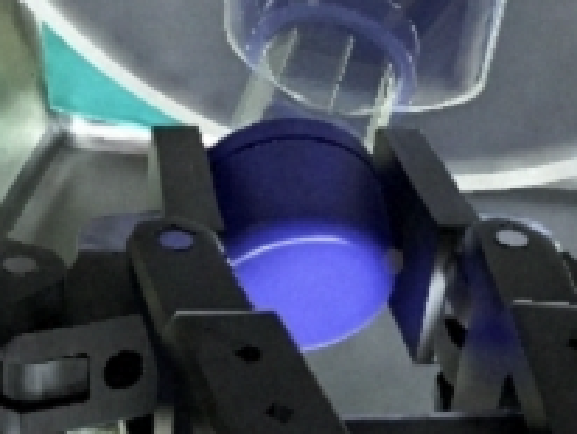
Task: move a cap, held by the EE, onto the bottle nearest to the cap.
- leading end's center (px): (281, 191)
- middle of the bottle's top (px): (301, 154)
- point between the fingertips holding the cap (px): (278, 188)
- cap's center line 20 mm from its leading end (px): (296, 285)
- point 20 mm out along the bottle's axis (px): (268, 242)
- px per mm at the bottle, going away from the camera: 4.0
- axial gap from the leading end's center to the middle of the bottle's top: 11 mm
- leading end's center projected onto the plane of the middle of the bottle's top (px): (298, 145)
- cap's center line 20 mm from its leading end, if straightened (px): (245, 286)
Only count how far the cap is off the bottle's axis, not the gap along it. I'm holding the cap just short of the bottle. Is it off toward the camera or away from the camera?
It's off toward the camera.
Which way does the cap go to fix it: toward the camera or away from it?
Away from the camera, 2 mm.
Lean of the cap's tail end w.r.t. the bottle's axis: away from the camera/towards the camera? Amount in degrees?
towards, 9°
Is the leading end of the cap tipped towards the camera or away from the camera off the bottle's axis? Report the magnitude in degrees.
away, 9°
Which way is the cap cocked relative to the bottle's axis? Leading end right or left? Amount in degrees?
left, 21°
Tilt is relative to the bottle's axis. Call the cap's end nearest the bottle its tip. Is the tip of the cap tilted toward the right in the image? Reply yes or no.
no
